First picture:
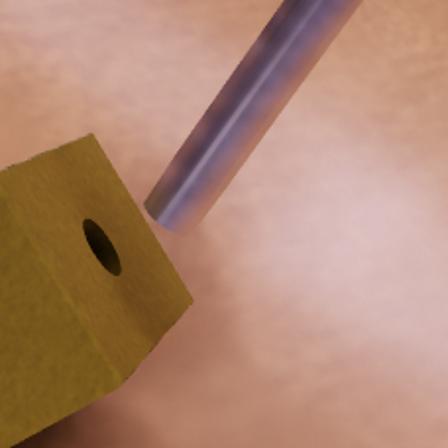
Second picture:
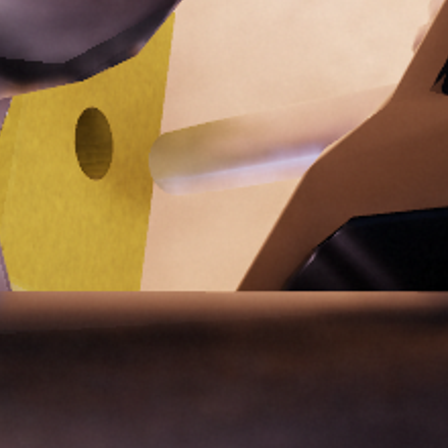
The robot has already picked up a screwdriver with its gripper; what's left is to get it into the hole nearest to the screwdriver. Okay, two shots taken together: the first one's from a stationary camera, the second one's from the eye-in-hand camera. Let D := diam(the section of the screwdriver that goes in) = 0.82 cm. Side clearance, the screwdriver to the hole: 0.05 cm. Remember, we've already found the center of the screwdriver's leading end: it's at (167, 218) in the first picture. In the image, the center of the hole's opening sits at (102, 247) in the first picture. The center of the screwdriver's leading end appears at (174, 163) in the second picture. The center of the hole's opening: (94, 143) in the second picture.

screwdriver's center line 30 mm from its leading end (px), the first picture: (293, 42)
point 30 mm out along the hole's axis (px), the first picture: (285, 142)
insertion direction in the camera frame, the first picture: [-0.86, 0.47, 0.18]
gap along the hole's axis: 11.1 mm
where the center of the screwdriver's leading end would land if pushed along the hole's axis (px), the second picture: (94, 168)
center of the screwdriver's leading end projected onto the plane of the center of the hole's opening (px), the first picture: (100, 256)
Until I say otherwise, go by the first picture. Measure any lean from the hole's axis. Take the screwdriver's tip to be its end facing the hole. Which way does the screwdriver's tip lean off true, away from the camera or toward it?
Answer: Away
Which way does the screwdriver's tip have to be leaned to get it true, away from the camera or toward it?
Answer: Toward
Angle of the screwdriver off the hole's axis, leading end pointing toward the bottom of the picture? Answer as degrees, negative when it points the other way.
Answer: 23
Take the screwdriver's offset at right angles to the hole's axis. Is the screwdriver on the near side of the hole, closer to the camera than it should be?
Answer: Yes
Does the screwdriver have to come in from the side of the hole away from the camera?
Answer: No
